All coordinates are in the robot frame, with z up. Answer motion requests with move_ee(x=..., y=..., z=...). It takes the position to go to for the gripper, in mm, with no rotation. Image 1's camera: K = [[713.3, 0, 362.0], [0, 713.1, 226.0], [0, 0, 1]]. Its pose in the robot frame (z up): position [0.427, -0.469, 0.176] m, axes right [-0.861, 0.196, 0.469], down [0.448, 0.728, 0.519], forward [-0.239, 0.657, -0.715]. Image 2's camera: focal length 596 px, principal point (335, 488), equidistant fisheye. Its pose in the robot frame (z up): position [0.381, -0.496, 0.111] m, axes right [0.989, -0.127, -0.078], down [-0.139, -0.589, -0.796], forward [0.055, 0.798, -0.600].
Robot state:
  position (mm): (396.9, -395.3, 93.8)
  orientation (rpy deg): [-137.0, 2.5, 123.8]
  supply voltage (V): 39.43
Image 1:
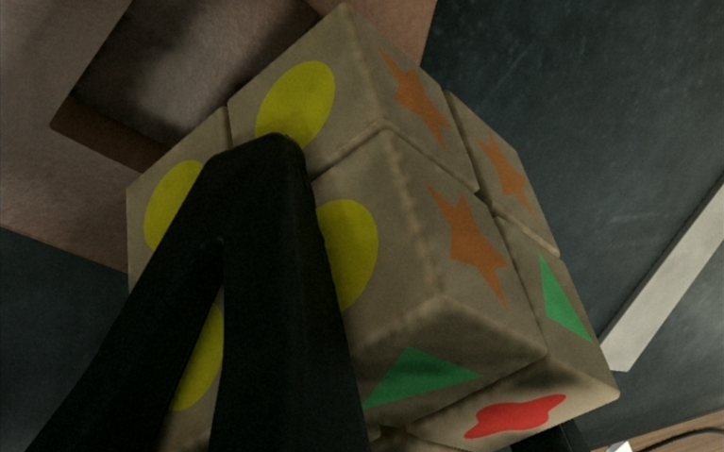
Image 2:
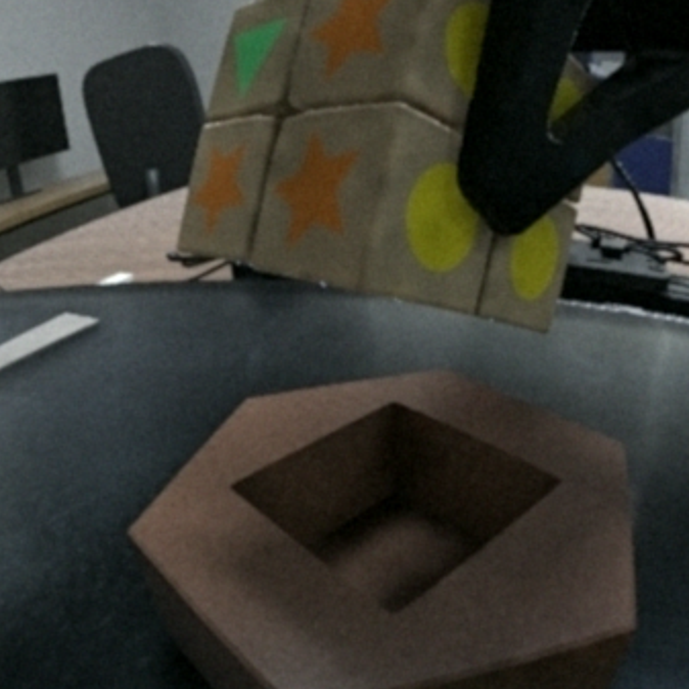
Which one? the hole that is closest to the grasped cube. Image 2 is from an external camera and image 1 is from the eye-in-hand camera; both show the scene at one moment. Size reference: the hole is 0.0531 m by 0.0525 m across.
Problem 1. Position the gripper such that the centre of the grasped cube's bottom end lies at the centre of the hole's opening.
move_ee(x=402.1, y=-394.4, z=50.4)
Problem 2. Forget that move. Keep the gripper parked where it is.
move_ee(x=396.9, y=-395.3, z=93.8)
